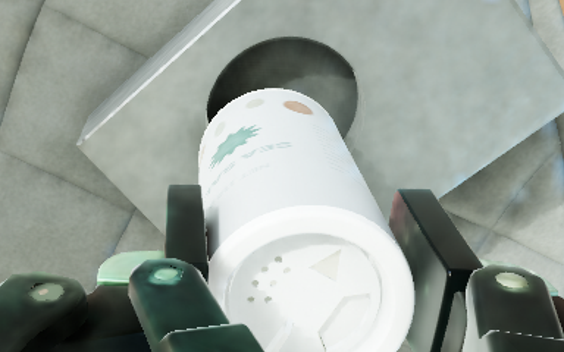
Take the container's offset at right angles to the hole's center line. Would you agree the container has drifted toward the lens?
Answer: No
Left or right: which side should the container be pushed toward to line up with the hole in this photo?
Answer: right
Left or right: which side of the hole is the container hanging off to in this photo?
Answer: left
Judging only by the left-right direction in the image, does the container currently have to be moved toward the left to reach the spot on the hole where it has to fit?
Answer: No
